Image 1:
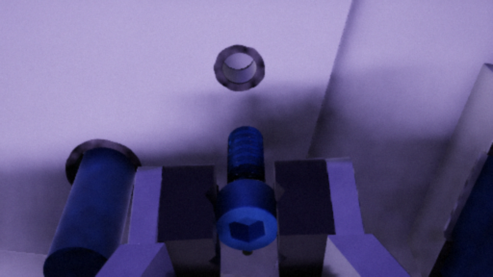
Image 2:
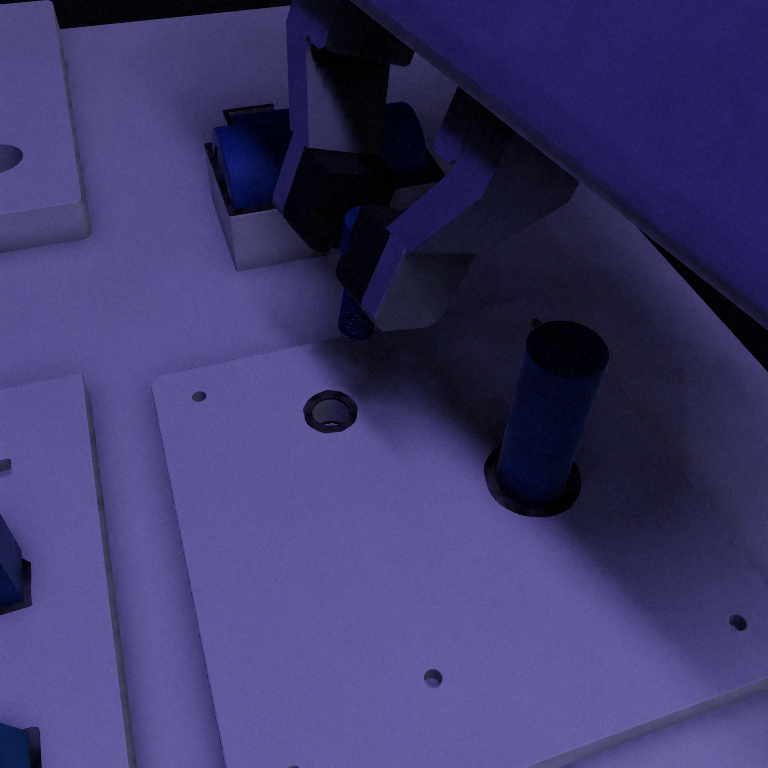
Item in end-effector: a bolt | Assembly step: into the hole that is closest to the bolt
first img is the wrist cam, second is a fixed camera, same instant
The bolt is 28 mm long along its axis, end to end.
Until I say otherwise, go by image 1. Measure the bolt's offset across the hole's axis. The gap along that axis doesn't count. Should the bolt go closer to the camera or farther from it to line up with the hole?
Closer
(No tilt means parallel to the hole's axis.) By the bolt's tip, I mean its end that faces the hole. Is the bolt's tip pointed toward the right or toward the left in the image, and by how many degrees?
Toward the right, 2°
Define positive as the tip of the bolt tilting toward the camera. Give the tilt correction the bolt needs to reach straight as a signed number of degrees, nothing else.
-7
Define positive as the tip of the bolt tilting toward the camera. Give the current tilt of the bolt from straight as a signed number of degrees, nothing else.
7
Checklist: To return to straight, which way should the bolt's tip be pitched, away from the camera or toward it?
The tip should be pitched 7° away from the camera.
